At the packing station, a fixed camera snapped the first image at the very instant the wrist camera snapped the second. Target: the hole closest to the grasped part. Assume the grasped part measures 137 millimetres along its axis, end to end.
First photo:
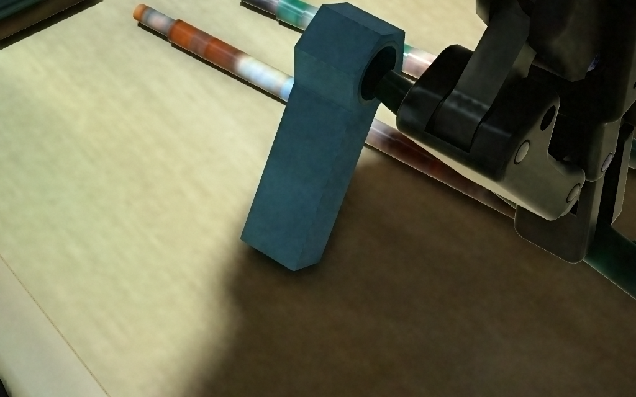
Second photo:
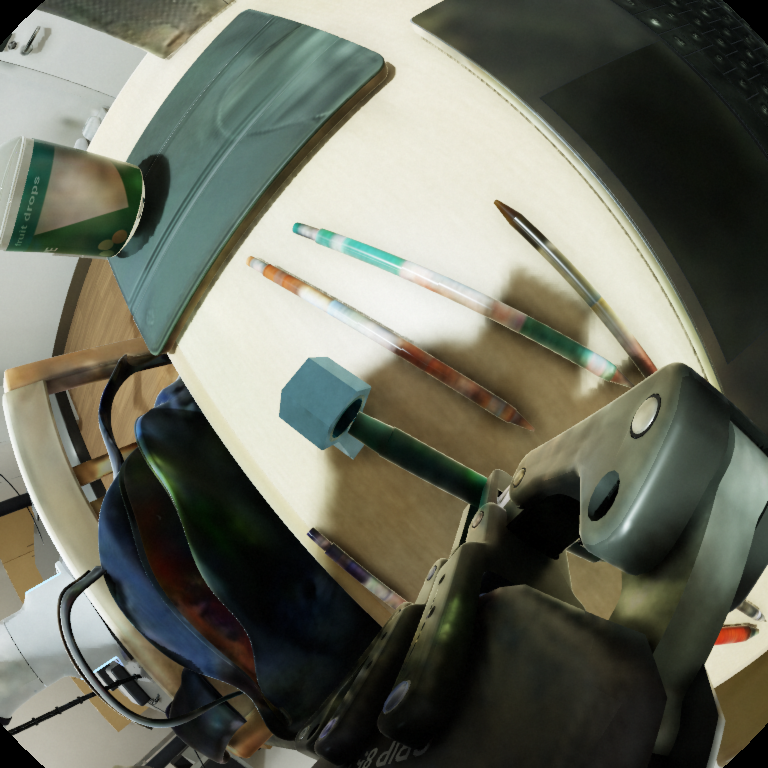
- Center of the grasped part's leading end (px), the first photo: [382, 82]
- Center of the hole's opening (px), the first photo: [378, 73]
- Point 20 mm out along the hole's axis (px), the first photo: [436, 103]
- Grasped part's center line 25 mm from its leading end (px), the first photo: [451, 134]
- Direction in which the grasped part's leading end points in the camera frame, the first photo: [-0.77, -0.60, 0.22]
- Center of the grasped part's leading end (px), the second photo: [352, 421]
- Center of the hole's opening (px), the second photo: [347, 418]
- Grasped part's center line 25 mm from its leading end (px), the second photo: [413, 456]
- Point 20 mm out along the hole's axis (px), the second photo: [394, 451]
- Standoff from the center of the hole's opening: 2 mm
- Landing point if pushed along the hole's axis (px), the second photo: [348, 419]
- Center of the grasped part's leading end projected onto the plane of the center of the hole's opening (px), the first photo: [377, 79]

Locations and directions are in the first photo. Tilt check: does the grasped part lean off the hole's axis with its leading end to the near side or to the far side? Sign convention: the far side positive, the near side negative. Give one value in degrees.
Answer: -11

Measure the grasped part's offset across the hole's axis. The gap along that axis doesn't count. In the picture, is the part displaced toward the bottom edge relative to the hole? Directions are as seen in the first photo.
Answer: Yes

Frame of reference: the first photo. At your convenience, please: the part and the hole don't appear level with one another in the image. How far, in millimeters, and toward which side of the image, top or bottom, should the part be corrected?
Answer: Toward the top, 2 mm

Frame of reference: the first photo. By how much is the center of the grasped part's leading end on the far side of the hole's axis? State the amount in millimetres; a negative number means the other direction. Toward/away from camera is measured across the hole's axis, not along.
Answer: +1

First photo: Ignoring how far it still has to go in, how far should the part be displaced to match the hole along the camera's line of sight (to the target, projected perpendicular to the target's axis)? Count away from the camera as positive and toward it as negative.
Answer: -1 mm
